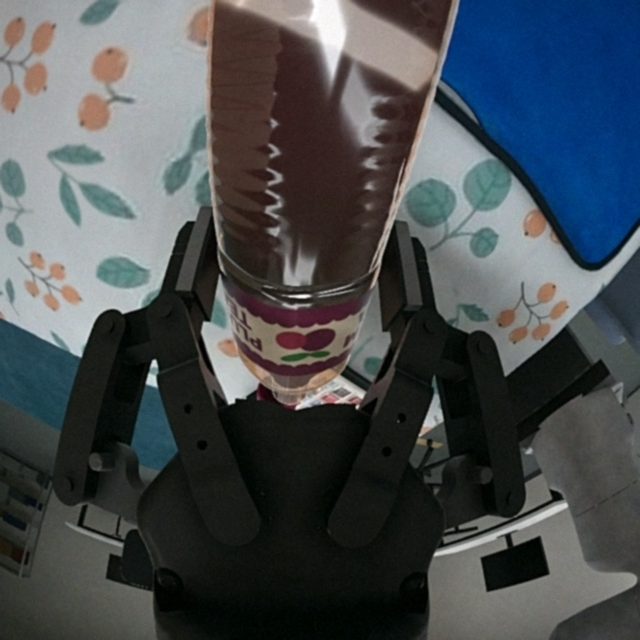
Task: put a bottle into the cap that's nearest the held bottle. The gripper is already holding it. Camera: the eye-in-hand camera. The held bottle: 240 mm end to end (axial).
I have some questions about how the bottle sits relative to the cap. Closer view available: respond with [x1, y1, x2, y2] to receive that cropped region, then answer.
[210, 280, 410, 480]
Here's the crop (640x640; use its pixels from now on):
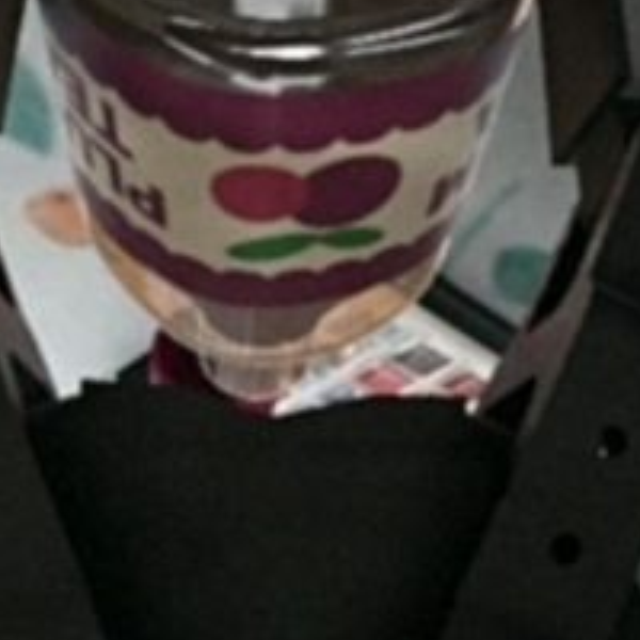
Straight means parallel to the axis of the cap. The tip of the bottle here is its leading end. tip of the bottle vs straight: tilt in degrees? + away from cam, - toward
+12.0°
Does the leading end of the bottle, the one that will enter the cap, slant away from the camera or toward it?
away
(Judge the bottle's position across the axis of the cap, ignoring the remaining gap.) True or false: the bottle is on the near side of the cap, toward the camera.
True
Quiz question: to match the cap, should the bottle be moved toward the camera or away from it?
Away from it
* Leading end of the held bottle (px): (256, 346)
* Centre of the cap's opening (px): (216, 351)
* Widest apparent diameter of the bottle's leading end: 115 px
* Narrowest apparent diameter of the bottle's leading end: 103 px
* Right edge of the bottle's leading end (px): (314, 349)
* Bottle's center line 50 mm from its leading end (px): (265, 226)
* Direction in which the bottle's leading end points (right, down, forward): [-0.11, 0.61, 0.78]
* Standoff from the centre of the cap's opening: 9.4 mm
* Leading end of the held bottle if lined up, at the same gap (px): (217, 326)
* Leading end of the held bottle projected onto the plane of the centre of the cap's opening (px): (255, 371)
